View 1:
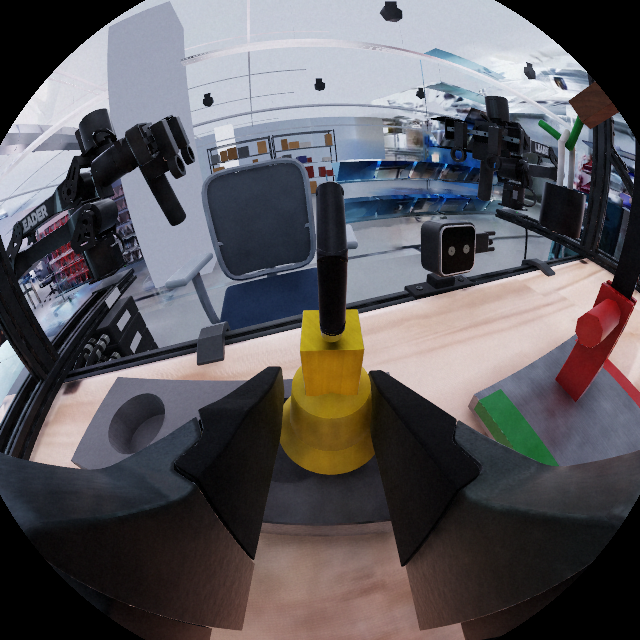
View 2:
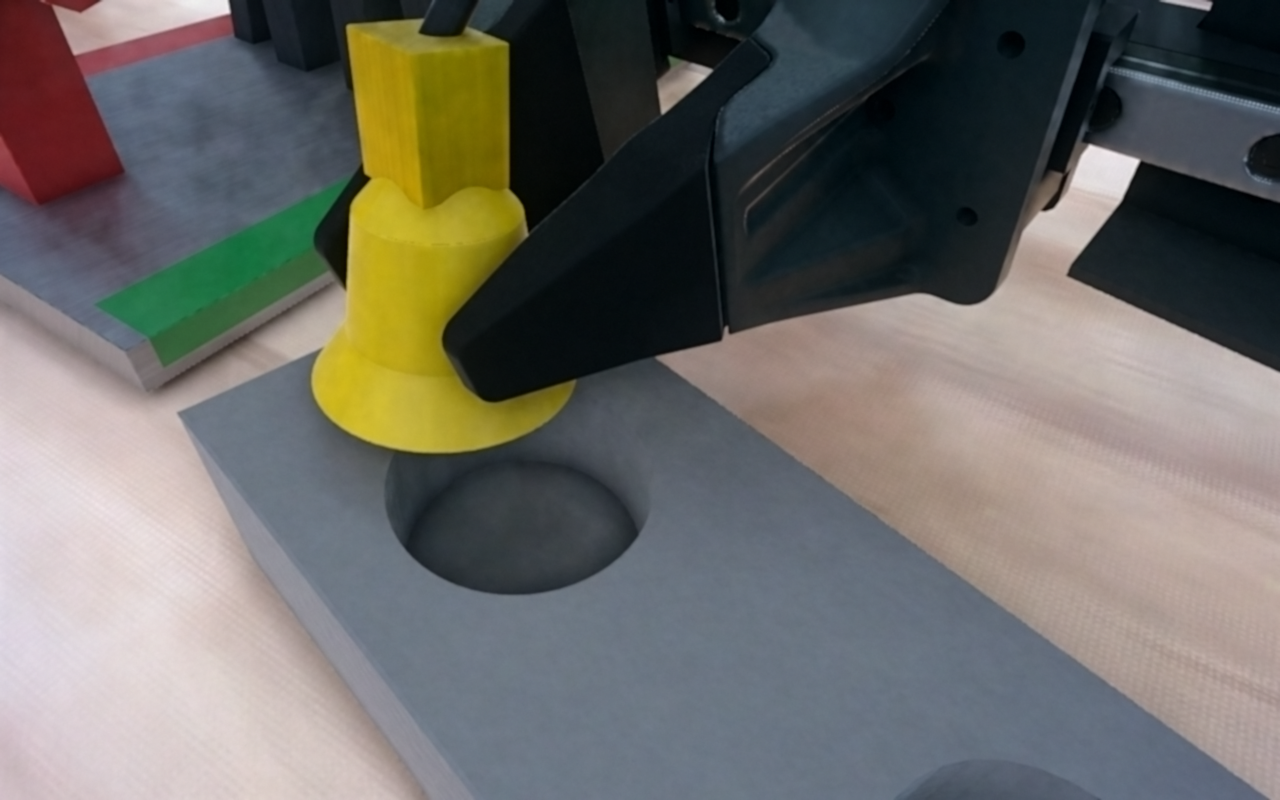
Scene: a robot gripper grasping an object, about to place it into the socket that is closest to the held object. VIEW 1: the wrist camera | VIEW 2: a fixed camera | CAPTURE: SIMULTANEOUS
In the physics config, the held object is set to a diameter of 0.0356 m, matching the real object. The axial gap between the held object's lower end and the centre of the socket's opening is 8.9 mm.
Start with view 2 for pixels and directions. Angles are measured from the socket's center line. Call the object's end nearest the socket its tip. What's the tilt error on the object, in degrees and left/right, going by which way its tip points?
2° left
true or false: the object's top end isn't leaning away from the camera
false
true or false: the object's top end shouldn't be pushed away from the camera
true
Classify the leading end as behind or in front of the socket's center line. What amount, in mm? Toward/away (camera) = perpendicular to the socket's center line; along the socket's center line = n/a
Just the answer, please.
13.6 mm behind
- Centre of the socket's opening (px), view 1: (288, 436)
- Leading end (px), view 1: (331, 423)
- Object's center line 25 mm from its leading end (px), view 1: (331, 380)
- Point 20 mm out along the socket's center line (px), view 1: (275, 405)
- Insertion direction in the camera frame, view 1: [0.11, 0.81, 0.57]
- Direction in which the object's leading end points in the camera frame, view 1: [0.03, 0.76, 0.65]
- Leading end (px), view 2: (449, 367)
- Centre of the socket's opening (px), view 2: (522, 476)
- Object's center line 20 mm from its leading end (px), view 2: (441, 236)
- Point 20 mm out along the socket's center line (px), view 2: (519, 371)
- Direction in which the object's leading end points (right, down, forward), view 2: [-0.11, 0.78, 0.61]
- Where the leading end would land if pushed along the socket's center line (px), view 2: (454, 410)
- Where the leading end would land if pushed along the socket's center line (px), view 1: (332, 435)
